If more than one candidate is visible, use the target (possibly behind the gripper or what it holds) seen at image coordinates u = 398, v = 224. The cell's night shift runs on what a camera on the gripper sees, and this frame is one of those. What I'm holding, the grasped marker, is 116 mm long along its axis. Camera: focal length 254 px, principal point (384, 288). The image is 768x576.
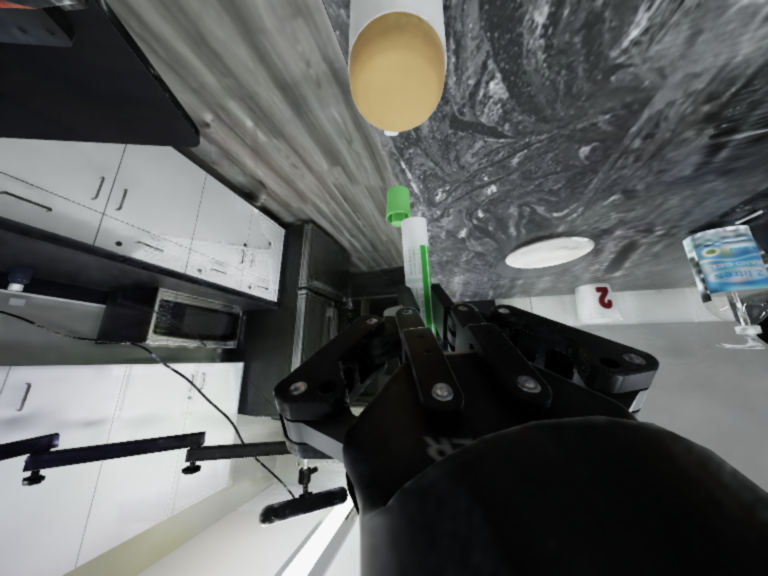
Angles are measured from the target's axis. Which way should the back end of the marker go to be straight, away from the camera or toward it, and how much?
Toward the camera, 13 degrees.

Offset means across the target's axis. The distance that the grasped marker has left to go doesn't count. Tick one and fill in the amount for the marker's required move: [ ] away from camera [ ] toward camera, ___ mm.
Away from camera, 12.7 mm

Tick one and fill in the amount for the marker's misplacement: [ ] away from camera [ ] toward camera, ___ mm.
Toward camera, 12.7 mm

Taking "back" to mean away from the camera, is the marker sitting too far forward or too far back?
too far forward

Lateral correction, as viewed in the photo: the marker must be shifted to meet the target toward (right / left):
Left

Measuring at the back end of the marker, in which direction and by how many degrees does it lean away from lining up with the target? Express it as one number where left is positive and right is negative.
-3°
